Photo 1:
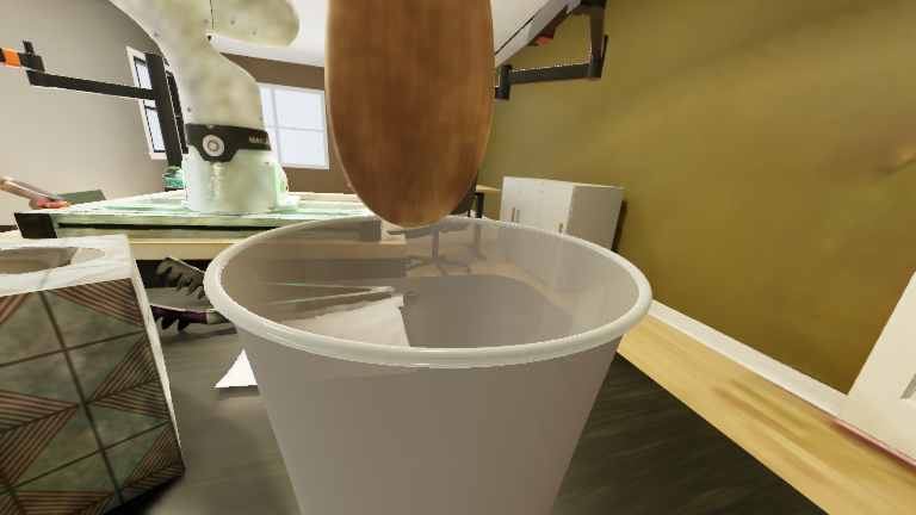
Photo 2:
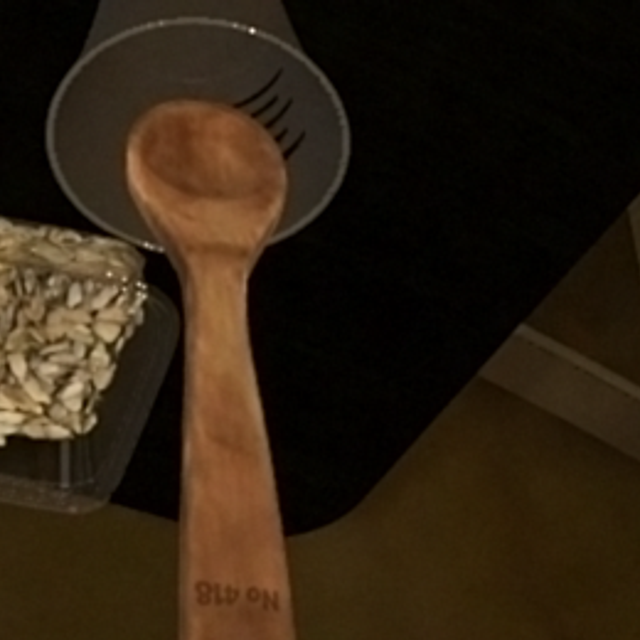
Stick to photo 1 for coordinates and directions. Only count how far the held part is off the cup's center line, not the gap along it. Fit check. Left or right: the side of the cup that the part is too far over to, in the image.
Left
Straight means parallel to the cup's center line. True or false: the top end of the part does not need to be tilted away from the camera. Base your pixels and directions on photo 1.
True
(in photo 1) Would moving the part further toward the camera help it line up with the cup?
Yes
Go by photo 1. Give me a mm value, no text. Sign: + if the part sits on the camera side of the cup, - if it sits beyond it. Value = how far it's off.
-13.8
